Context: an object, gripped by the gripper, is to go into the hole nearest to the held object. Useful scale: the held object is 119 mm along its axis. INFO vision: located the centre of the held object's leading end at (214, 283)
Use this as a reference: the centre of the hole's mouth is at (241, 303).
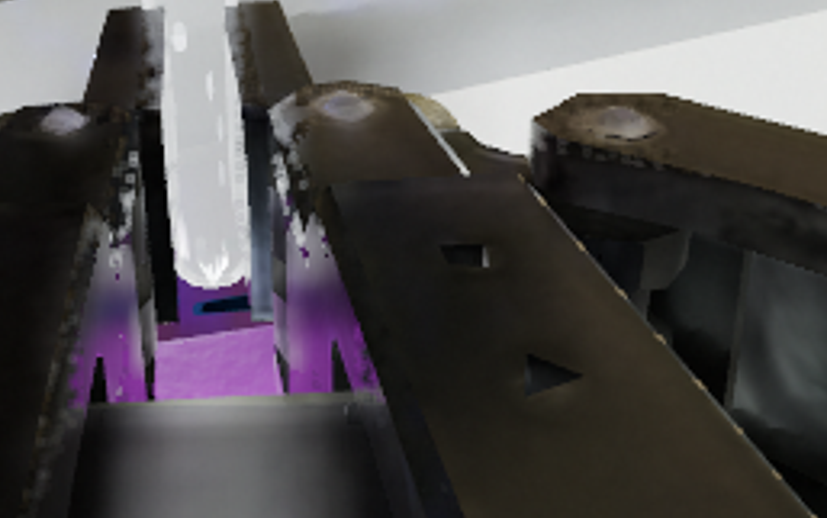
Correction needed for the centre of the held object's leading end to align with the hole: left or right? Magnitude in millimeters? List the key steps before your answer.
Leading end at (214, 283), hole at (241, 303)
Gap along the axis ≈ 5.3 mm
Pushed straight in, it lands at (220, 314)
Its miss has a component of 23.1 px left
Scale that way ≈ 6.77 px/mm
Offset = 23.1 / 6.77 = 3.4 mm
=> 3.4 mm right
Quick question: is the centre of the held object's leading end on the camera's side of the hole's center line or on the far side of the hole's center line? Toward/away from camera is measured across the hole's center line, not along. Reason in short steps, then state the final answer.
Leading end at (214, 283), hole at (241, 303)
Gap along the axis ≈ 5.3 mm
Pushed straight in, it lands at (220, 314)
Its miss has a component of 6.3 px towards the camera
Scale that way ≈ 3.93 px/mm
Offset = 6.3 / 3.93 = 1.6 mm
=> camera's side
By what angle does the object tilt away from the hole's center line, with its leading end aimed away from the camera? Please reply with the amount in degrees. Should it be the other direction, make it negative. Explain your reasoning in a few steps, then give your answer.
If it were straight, the object would be seen about 57° from end-on
It's seen about 43° from end-on
Its back end leans 57 - 43 = 14° towards the camera, so its leading end points away from the camera
=> 14
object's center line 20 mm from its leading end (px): (206, 179)
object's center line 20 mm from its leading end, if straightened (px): (189, 161)
